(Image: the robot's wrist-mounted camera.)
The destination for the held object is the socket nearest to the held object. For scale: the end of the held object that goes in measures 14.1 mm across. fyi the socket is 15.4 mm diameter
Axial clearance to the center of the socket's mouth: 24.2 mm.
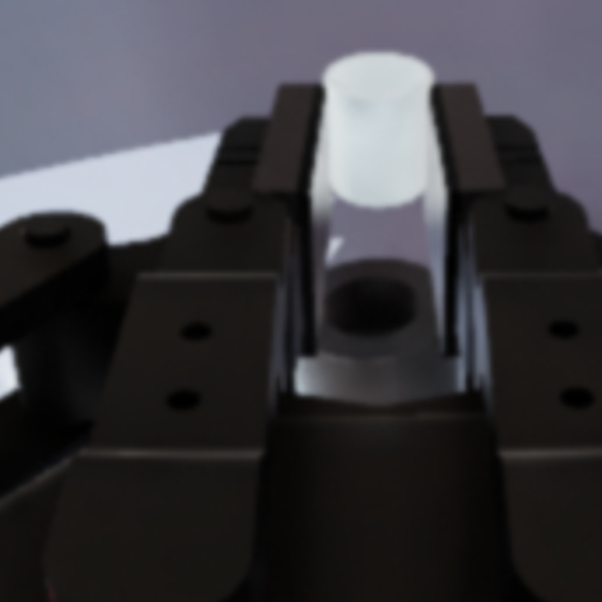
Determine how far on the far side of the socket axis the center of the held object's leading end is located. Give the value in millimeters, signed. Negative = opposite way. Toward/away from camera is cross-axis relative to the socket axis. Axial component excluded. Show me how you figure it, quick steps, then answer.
Leading end at [379, 185], socket at [371, 305]
Gap along the axis ≈ 24.2 mm
Pushed straight in, it lands at [390, 318]
Its miss has a component of 14.4 px toward the camera
Scale that way ≈ 3.92 px/mm
Offset = 14.4 / 3.92 = 3.7 mm
So: -3.7
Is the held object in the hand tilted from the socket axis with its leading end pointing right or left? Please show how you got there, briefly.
Leading end at [379, 185]
10 mm back along its center line: [378, 122]
If it were straight, that would be at [374, 123]
The difference has a component of 4.6 px right
At about 7.24 px/mm, that's 4.6 / 7.24 = 0.6 mm
Its rear end leans asin(0.6 / 10) = 3° that way, so its leading end points left
So: left
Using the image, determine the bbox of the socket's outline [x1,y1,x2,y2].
[322, 276, 420, 336]
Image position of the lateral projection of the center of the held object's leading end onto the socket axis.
[359, 173]
